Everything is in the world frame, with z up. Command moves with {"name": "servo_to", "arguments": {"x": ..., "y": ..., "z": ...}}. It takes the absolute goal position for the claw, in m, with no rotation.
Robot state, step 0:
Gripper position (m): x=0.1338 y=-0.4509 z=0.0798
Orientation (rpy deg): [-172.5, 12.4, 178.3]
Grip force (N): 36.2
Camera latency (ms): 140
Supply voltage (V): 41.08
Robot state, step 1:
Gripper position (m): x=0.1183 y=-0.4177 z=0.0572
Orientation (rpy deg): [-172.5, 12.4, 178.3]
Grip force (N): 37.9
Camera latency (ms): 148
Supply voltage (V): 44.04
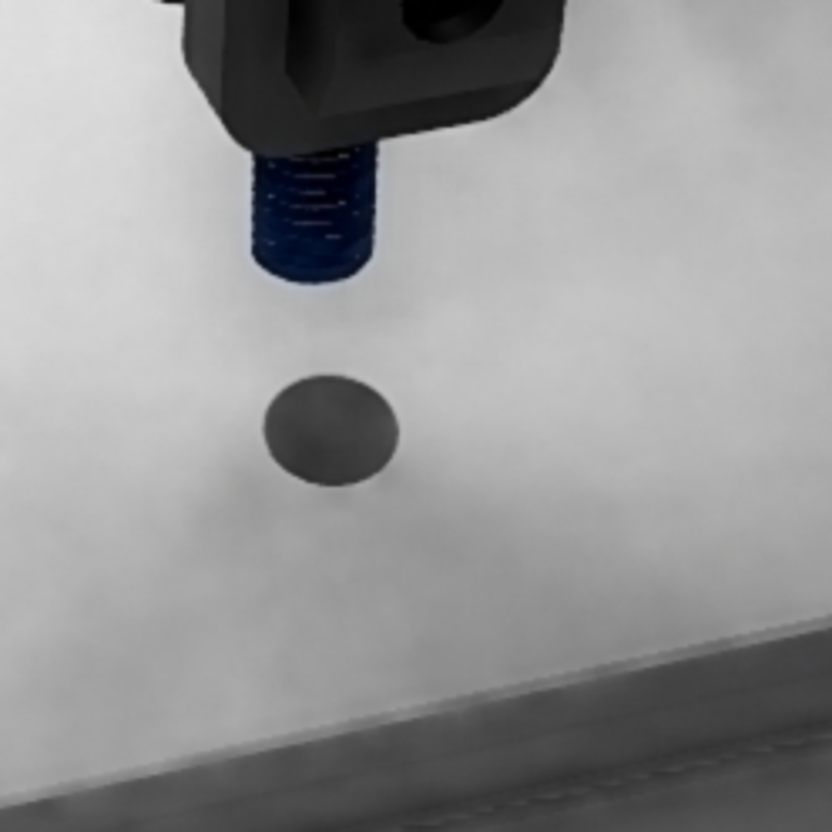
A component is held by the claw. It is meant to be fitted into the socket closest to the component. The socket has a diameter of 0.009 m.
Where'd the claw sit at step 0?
x=0.1338 y=-0.4509 z=0.0798

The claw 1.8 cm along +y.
{"name": "servo_to", "arguments": {"x": 0.1183, "y": -0.3997, "z": 0.0572}}
